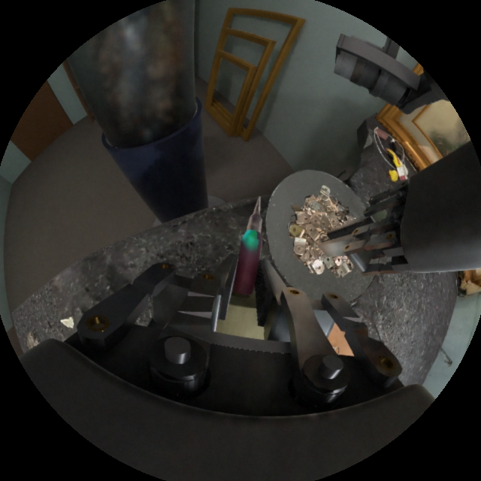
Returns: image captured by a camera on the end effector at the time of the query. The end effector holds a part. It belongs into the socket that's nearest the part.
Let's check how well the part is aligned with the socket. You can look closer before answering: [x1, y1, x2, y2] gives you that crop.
[170, 220, 300, 350]
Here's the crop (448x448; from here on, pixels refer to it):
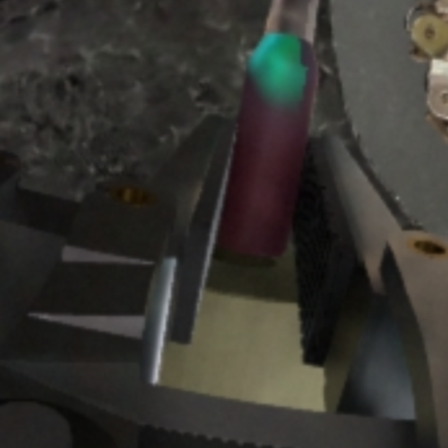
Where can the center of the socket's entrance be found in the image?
(238, 256)
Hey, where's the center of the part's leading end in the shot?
(249, 249)
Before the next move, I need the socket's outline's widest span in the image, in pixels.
77 px
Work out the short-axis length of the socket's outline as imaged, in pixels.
18 px
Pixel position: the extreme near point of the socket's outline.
(236, 265)
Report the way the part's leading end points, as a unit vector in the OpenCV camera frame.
[-0.18, 0.97, -0.18]
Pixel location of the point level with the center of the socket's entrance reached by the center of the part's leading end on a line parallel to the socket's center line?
(245, 268)
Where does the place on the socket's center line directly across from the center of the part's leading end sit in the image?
(242, 238)
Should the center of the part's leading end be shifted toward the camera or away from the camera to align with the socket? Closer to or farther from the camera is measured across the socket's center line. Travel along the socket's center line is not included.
away
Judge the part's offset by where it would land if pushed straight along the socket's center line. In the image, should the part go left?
Yes
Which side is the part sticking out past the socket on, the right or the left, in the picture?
right
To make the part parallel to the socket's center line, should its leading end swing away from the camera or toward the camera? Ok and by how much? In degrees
away, 6°
